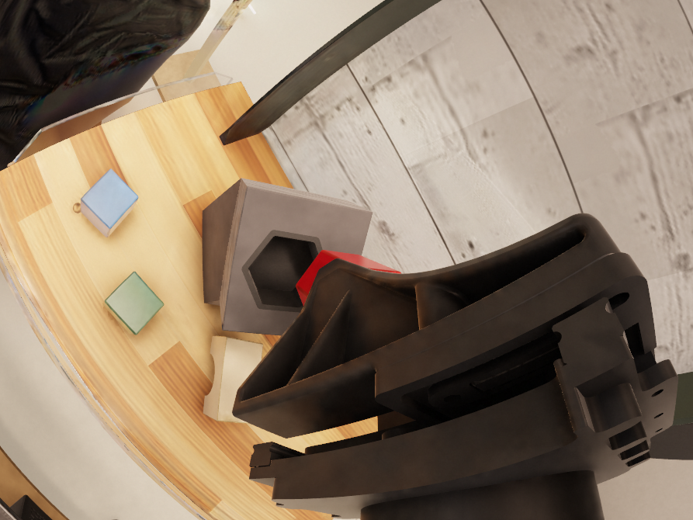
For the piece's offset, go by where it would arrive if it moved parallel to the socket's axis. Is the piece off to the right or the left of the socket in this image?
The right

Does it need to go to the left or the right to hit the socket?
left

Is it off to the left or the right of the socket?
right

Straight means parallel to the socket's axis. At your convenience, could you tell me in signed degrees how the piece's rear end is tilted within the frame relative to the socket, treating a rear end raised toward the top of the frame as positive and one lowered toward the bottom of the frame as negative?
+6°

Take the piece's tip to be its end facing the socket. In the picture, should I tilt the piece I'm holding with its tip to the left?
No

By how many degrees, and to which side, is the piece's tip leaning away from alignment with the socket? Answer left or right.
5 degrees, left
